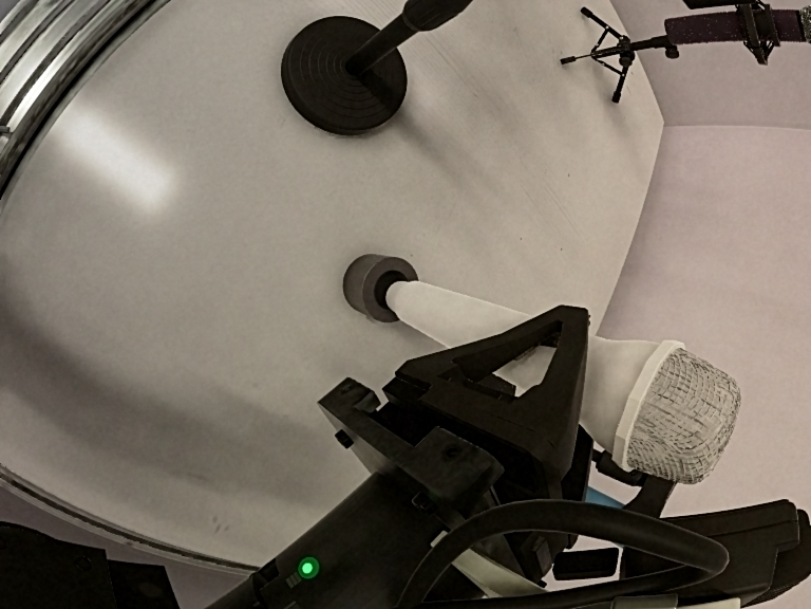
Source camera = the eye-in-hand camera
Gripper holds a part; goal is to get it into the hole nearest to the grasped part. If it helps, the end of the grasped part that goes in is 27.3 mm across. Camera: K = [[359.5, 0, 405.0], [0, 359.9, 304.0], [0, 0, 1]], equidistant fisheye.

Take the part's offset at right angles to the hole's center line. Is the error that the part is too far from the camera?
Yes
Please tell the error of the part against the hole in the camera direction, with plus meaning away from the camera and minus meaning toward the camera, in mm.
+5.6 mm
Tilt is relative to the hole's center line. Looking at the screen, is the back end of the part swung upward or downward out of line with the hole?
downward
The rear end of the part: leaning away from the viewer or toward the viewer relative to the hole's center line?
Toward
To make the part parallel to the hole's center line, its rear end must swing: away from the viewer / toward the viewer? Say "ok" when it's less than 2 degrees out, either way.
Away
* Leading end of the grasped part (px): [399, 296]
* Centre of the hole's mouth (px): [392, 290]
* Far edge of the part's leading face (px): [411, 300]
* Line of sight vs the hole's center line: 32 degrees
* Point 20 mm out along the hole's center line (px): [405, 294]
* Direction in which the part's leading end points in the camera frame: [-0.47, -0.21, 0.86]
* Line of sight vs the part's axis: 30 degrees
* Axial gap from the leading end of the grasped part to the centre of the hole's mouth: 0.0036 m
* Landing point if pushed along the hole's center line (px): [396, 295]
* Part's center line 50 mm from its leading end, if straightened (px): [438, 308]
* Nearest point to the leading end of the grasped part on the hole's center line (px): [394, 291]
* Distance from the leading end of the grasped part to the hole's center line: 0.0062 m
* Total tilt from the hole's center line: 5 degrees
